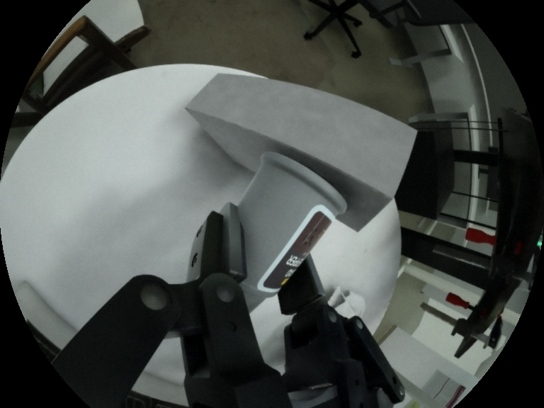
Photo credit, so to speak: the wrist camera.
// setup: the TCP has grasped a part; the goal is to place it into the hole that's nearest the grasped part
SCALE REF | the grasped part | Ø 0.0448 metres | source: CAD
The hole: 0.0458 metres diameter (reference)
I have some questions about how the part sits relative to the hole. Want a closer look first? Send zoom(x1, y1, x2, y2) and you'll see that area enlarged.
zoom(160, 60, 390, 290)
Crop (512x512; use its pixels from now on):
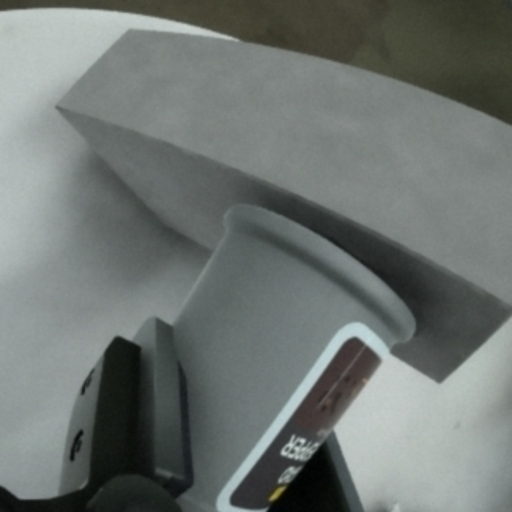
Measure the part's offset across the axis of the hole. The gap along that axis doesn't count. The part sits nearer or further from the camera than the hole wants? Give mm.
Nearer, 13.1 mm.
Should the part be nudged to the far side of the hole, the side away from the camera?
Yes
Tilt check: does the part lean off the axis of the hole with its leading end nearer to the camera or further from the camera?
Nearer
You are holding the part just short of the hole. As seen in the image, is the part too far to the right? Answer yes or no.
No
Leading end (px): (324, 267)
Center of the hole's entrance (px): (341, 282)
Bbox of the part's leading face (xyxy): [233, 199, 418, 329]
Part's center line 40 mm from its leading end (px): (213, 427)
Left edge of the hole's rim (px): (260, 230)
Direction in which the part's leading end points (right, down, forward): [0.57, -0.82, -0.02]
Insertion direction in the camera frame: [0.56, -0.82, 0.09]
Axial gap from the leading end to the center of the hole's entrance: 3.2 mm
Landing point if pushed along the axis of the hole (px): (332, 255)
